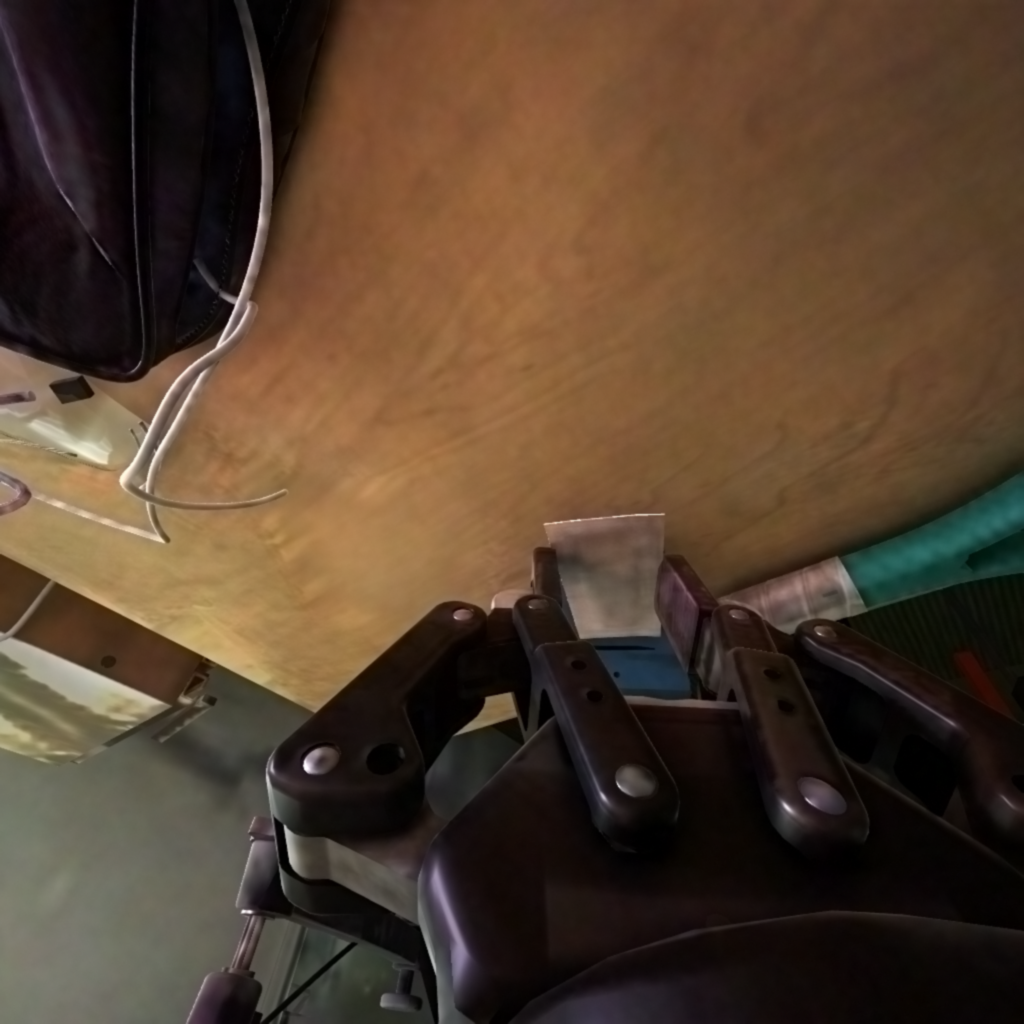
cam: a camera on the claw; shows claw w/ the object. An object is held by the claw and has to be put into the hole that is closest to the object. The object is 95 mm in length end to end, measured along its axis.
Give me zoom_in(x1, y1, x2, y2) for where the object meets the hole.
zoom_in(450, 350, 800, 700)
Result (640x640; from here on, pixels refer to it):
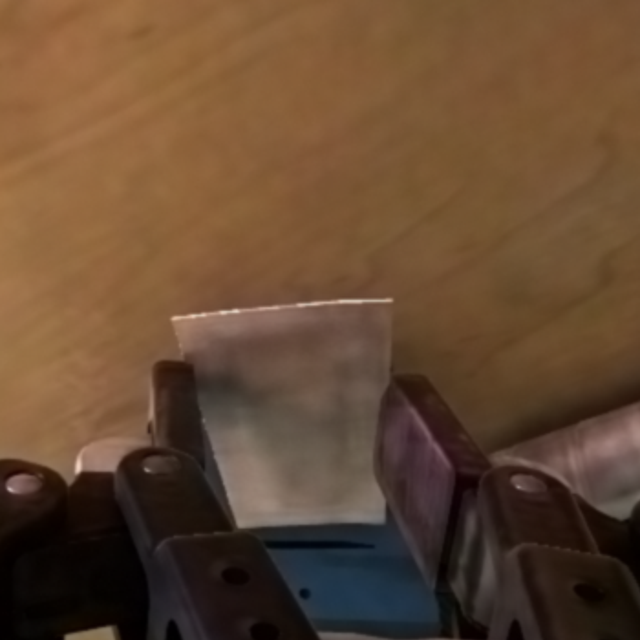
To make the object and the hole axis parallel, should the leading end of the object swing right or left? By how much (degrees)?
left, 5°
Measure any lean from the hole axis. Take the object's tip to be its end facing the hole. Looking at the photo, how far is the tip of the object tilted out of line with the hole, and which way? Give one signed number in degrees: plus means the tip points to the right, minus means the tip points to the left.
5°
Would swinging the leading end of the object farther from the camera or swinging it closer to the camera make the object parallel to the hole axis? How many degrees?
closer, 14°
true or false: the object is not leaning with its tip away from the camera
false
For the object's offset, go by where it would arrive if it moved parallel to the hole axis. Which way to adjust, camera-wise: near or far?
Far.
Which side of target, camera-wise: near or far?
Near.
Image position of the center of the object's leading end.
(310, 524)
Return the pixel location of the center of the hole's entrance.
(301, 545)
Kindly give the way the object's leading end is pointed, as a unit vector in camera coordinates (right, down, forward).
[0.23, 0.57, 0.79]
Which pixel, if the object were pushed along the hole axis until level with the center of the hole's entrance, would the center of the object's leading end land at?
(307, 554)
